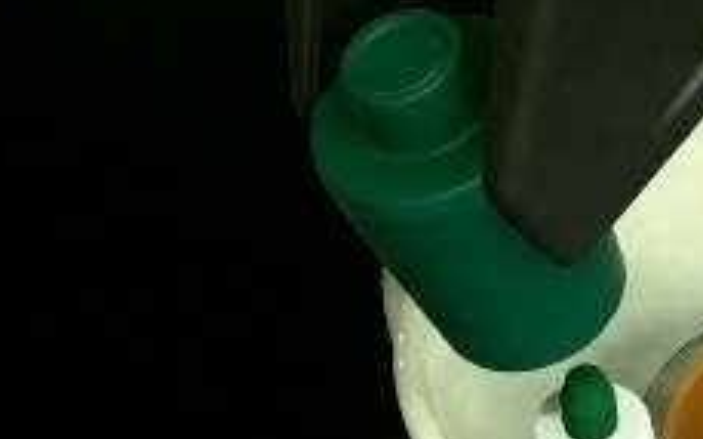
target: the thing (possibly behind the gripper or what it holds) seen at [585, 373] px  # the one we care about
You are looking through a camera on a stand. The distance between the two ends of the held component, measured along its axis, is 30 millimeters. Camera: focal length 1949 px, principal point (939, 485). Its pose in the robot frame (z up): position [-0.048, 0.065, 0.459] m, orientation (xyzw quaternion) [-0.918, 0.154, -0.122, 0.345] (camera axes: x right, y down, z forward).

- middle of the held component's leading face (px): (533, 293)
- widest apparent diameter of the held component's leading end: 199 px
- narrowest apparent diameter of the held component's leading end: 150 px
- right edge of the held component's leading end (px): (628, 273)
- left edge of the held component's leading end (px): (439, 312)
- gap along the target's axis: 10.6 mm
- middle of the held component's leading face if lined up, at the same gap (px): (583, 288)
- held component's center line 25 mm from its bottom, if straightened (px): (522, 54)
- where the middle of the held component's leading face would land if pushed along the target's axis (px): (537, 379)
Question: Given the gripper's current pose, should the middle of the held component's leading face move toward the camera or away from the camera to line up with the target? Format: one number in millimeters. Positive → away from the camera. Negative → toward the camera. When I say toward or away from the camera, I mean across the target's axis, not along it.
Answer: 0.5
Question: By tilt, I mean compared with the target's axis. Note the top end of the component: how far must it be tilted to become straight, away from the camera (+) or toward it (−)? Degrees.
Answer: 11°
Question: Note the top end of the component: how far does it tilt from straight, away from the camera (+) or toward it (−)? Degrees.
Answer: -11°
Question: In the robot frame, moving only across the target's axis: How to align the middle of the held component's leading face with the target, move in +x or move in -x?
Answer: +x
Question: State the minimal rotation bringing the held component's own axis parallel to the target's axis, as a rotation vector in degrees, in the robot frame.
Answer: [-6, 19, 0]
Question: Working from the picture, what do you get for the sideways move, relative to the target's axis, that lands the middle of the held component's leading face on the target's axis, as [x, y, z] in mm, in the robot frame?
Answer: [4.3, -0.4, 0.0]
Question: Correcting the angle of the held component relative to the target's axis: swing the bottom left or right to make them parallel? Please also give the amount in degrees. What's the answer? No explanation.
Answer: left, 17°
